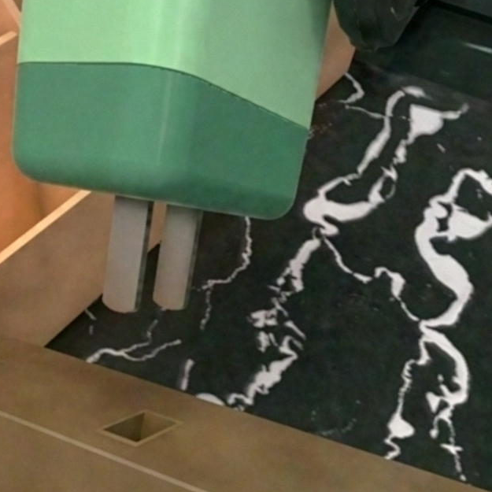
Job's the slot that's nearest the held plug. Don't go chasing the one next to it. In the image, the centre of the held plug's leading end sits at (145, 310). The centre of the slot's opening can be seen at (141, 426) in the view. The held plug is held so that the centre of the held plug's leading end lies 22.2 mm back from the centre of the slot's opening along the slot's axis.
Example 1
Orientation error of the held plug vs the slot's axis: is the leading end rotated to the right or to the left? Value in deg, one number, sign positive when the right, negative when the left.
+1
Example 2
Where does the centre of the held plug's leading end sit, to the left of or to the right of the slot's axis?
Left
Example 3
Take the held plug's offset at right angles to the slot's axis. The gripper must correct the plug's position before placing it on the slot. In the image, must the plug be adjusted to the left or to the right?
To the right
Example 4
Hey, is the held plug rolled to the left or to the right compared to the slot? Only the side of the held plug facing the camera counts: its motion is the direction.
Left
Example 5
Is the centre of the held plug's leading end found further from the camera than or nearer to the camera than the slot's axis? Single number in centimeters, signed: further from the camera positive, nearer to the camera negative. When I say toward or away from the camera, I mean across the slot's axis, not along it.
-0.83
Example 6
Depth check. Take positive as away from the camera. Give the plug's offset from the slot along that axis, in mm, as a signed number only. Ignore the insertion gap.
-8.3
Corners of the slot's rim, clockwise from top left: (101, 429), (145, 411), (177, 423), (136, 442)
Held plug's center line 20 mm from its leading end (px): (165, 173)
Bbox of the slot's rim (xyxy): [101, 411, 177, 442]
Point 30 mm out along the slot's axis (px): (170, 257)
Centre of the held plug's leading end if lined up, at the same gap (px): (162, 304)
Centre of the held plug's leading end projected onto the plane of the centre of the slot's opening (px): (124, 440)
